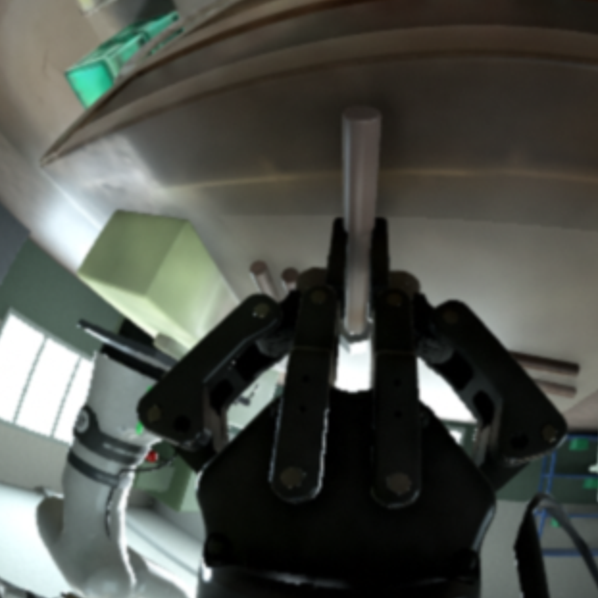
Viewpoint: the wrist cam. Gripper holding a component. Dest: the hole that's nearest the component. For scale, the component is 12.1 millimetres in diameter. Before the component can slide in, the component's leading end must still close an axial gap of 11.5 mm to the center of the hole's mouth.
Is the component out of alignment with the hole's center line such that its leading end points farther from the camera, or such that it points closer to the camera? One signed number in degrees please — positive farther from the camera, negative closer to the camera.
-10.0
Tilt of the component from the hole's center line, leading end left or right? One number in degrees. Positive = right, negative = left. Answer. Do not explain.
-1.0
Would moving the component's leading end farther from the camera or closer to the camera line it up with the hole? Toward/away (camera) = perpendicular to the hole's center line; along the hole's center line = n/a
Farther
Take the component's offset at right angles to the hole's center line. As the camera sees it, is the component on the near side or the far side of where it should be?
the near side
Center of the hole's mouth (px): (355, 327)
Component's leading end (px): (355, 326)
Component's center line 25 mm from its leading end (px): (356, 300)
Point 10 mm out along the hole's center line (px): (355, 321)
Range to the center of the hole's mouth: 21.0 cm
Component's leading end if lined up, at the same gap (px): (355, 320)
